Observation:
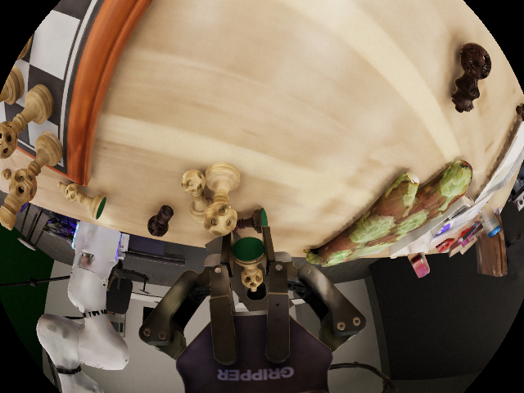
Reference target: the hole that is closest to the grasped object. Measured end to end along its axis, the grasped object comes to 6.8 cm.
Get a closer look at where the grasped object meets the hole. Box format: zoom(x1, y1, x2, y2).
zoom(200, 220, 300, 320)
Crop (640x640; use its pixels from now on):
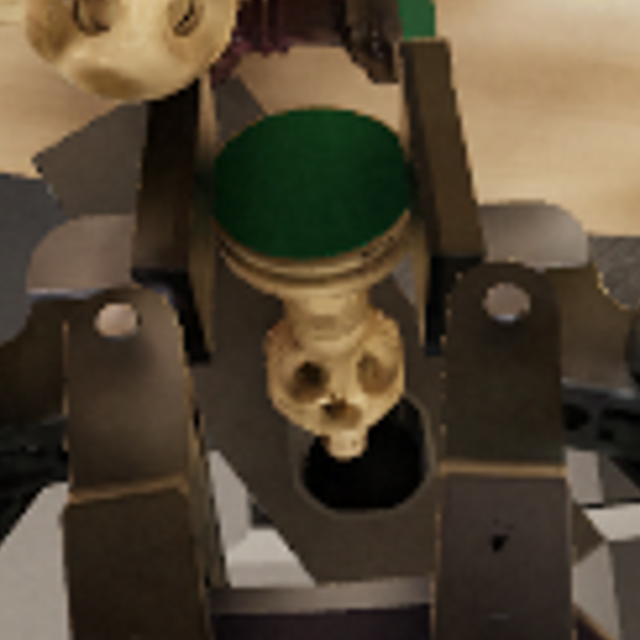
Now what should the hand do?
Swing the grasped object's back end 3° right and 21° down in the image, pivoting on its leading end. Move the grasped object 0.26 cm right. Then push it straight in.
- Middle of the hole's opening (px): [361, 448]
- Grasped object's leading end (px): [345, 446]
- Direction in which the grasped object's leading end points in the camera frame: [0.05, 0.85, 0.52]
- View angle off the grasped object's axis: 31°
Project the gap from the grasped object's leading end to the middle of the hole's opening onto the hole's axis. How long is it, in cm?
Hard to tell when looking along the axis: probably 0.00 to 0.70 cm. A side view would help.
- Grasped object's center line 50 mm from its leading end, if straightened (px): [332, 383]
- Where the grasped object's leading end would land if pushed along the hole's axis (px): [346, 448]
